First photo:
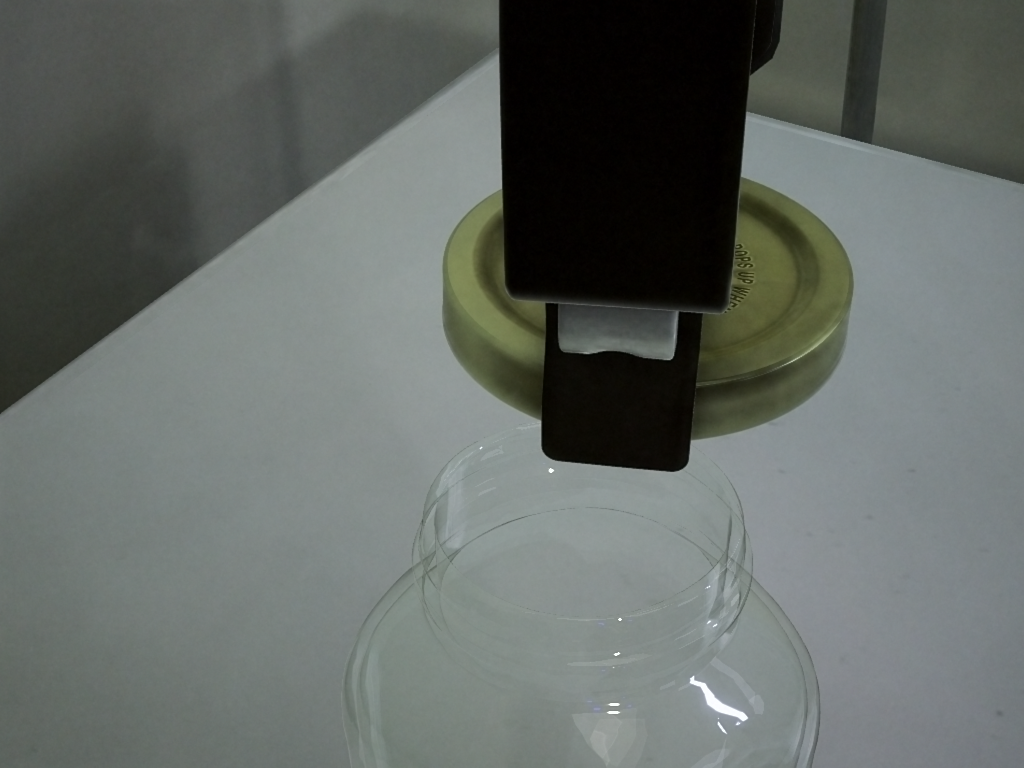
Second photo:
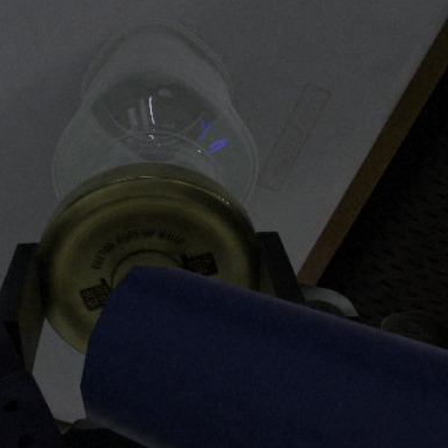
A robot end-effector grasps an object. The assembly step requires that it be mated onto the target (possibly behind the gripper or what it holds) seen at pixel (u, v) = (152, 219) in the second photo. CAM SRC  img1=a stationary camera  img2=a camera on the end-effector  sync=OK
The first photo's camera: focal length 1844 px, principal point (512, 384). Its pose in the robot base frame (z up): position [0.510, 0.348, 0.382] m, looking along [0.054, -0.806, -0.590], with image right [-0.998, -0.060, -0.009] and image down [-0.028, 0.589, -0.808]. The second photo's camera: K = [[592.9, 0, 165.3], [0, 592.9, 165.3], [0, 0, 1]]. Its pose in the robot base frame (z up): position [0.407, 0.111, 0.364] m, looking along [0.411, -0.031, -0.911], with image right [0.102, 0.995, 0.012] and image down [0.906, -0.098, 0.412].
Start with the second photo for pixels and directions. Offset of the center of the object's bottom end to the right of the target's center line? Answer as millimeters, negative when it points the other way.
-1

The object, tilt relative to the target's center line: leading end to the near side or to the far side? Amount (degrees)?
1° to the far side

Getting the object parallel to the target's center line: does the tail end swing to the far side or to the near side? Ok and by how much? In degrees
1° to the far side

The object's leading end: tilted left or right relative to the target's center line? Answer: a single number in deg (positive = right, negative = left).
-1

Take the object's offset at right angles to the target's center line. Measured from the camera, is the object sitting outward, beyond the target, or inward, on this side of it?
Inward

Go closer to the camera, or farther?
Farther.
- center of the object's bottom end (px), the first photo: (643, 316)
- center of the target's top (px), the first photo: (582, 510)
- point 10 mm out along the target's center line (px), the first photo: (583, 466)
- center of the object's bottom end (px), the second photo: (149, 261)
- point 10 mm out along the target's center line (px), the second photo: (151, 233)
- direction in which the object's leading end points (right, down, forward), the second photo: [-0.03, -0.39, 0.92]
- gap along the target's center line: 42 mm
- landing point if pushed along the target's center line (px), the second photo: (150, 197)
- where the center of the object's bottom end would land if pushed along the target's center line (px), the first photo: (635, 514)
